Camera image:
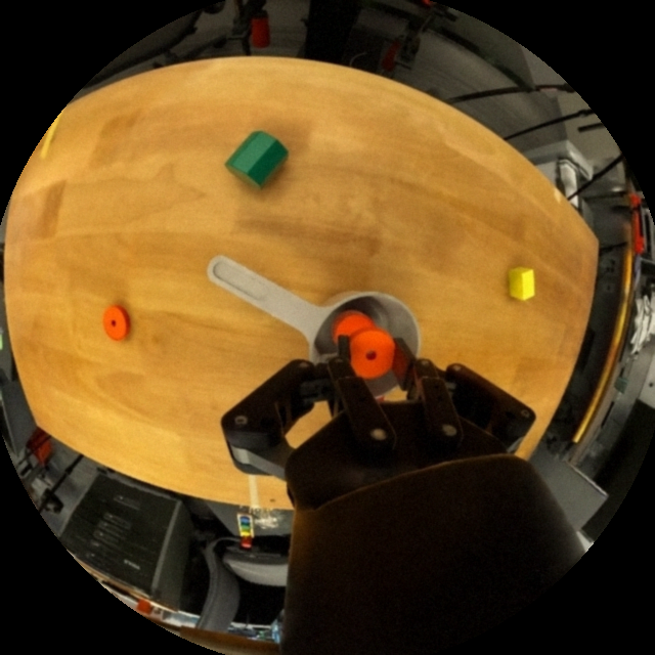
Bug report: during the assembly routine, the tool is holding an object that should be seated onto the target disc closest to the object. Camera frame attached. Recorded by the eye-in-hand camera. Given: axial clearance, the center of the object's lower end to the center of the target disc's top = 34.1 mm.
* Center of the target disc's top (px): [356, 335]
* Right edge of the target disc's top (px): [376, 334]
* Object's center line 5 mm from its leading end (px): [369, 353]
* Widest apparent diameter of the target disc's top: 43 px
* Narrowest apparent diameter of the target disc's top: 39 px
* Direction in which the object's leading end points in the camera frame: [0.02, -0.36, 0.93]
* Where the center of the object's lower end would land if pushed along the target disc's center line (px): [356, 335]
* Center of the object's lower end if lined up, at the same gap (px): [368, 349]
